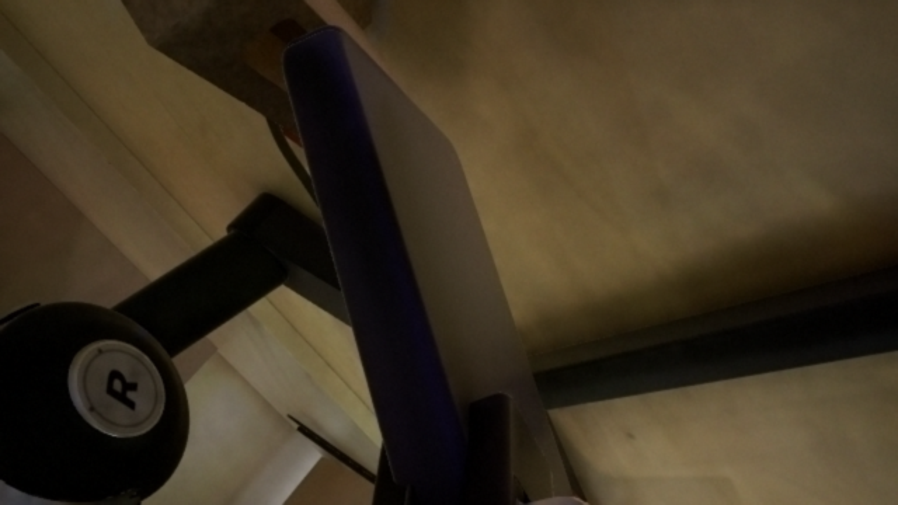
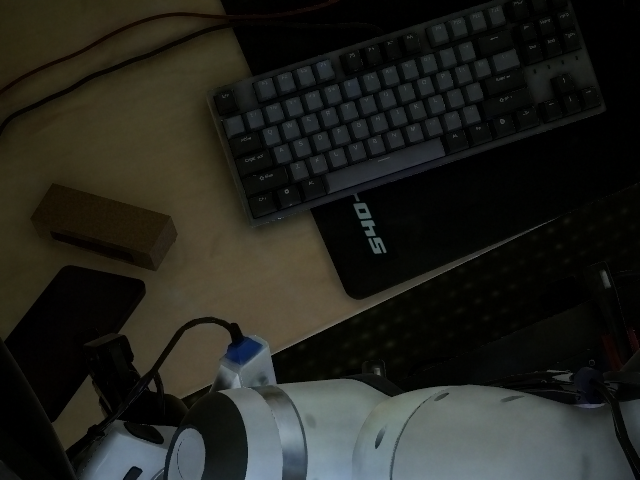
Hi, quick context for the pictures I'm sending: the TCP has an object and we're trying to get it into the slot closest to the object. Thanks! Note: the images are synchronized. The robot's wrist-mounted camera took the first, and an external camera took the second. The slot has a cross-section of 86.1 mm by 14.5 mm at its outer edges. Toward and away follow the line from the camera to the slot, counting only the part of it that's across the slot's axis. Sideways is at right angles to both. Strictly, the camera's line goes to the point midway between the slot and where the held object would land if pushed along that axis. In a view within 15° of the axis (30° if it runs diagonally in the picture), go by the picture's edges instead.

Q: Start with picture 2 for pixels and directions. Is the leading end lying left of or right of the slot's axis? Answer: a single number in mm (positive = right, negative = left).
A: 25.1
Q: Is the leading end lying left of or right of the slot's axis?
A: right
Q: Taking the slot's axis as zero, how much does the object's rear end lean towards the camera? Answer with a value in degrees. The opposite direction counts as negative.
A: 15
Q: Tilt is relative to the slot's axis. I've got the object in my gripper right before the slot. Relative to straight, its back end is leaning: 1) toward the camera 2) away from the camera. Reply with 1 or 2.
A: 1
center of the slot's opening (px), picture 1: [335, 95]
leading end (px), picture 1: [379, 95]
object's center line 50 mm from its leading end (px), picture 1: [444, 299]
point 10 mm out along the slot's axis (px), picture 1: [355, 124]
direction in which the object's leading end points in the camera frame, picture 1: [-0.30, -0.92, 0.25]
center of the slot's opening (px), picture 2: [91, 246]
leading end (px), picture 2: [106, 275]
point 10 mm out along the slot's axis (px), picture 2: [86, 255]
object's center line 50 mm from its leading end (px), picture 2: [80, 311]
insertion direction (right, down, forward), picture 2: [0.41, -0.77, 0.48]
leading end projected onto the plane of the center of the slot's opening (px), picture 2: [116, 260]
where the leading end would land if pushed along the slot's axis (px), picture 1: [339, 37]
